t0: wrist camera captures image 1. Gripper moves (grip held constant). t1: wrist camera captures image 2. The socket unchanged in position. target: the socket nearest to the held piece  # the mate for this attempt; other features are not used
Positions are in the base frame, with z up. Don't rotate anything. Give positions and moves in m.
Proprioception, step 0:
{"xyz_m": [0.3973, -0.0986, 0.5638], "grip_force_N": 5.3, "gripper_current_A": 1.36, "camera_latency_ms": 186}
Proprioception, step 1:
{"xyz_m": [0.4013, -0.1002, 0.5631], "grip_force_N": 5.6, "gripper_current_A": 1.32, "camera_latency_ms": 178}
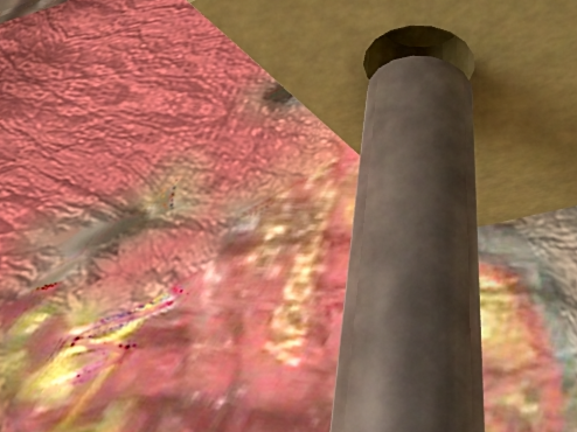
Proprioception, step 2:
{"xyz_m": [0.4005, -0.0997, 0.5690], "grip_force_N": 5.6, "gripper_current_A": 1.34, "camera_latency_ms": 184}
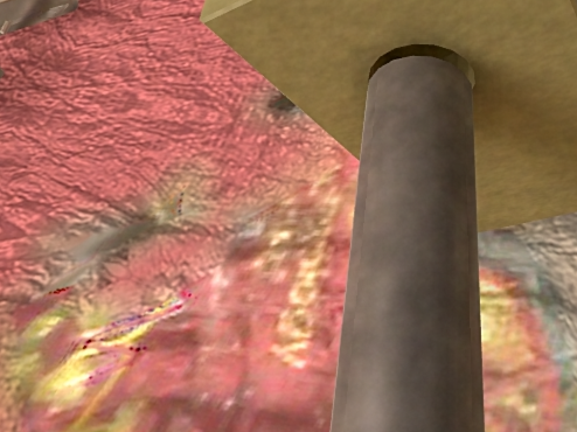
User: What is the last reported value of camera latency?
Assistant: 184 ms

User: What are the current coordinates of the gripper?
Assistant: [0.4005, -0.0997, 0.5690]
